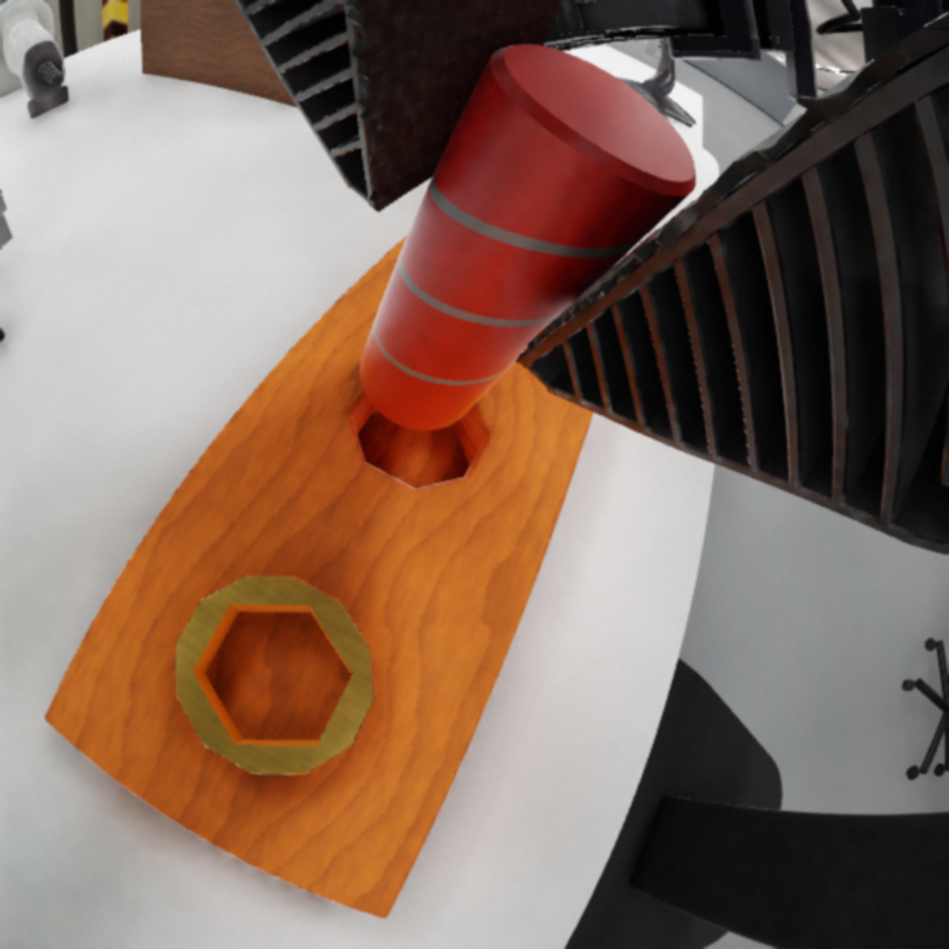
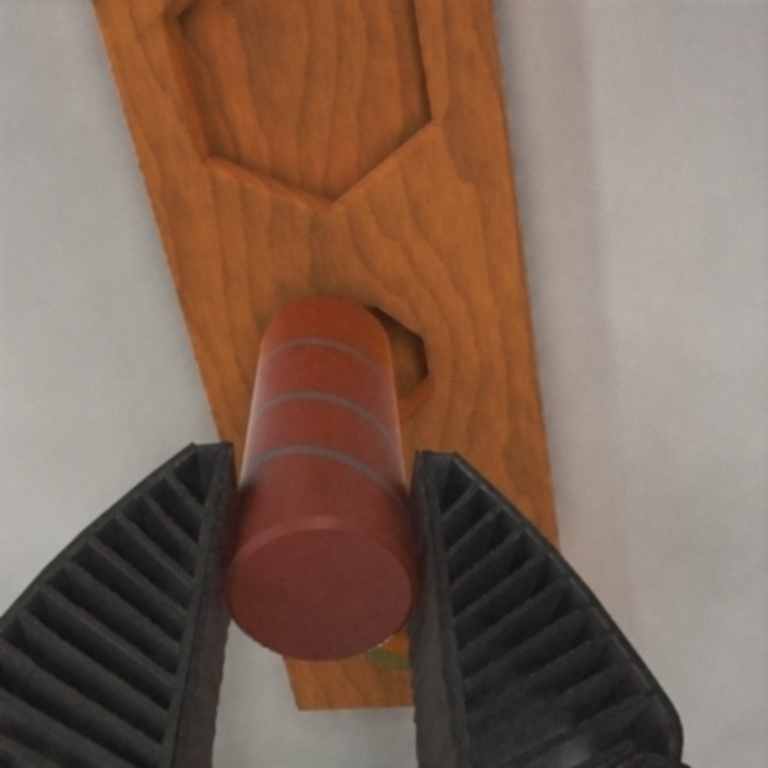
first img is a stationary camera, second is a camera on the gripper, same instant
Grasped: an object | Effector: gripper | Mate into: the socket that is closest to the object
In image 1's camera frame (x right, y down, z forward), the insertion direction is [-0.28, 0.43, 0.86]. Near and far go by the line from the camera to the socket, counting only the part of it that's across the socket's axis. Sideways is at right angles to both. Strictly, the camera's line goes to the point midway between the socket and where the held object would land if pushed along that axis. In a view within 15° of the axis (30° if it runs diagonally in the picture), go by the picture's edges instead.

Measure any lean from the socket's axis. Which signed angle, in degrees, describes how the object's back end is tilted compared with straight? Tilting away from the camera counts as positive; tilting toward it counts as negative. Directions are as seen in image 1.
-9°
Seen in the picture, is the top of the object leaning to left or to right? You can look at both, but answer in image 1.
right
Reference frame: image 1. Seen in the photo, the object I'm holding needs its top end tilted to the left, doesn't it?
Yes
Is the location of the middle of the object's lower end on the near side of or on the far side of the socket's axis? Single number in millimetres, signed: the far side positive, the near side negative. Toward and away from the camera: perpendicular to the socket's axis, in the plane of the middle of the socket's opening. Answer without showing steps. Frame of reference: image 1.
8
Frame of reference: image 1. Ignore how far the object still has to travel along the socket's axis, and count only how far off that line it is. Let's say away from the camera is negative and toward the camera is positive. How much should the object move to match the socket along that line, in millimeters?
+8 mm
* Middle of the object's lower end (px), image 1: [418, 375]
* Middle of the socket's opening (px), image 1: [421, 423]
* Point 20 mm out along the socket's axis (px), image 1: [444, 359]
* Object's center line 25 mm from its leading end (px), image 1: [463, 305]
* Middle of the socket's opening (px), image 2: [362, 373]
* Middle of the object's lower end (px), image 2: [325, 353]
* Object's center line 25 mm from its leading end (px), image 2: [324, 425]
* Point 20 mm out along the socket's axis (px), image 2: [344, 421]
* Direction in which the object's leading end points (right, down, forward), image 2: [-0.05, -0.50, 0.86]
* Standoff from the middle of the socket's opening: 4 mm
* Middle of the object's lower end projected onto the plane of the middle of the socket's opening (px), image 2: [330, 344]
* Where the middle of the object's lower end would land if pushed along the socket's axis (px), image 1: [414, 388]
